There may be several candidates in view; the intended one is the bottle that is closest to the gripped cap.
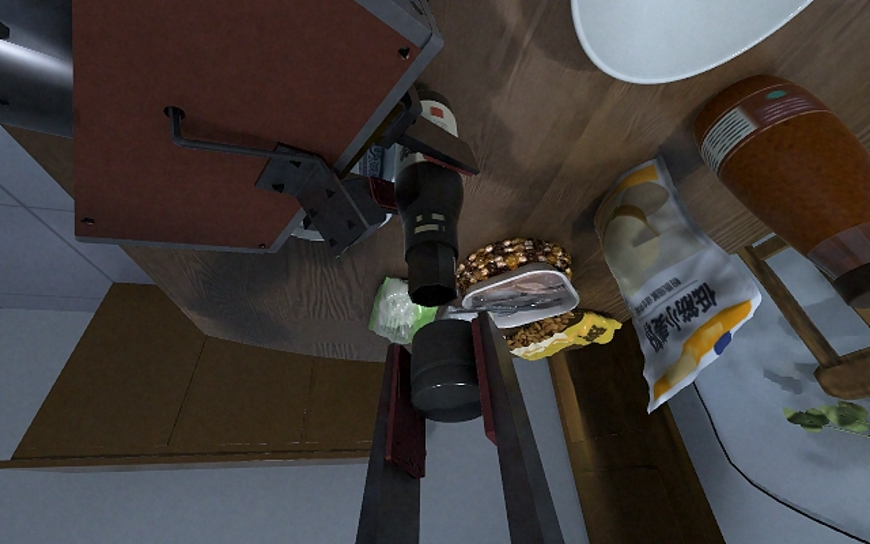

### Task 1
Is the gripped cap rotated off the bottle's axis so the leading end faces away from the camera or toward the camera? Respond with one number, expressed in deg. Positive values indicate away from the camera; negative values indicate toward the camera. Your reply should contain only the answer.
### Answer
15

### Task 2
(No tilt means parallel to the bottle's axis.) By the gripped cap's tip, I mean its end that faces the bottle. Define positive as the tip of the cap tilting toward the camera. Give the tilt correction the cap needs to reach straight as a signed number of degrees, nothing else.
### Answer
15

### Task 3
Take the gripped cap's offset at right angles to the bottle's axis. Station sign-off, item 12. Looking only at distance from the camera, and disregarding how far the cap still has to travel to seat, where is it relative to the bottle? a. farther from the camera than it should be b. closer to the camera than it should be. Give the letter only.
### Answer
b
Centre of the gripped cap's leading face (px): (449, 342)
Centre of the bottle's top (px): (433, 296)
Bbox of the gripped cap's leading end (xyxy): [411, 318, 486, 363]
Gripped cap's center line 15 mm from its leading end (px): (451, 375)
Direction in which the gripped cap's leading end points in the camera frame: [-0.02, -0.67, 0.74]
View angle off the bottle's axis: 61 degrees
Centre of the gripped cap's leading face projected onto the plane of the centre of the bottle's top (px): (445, 280)
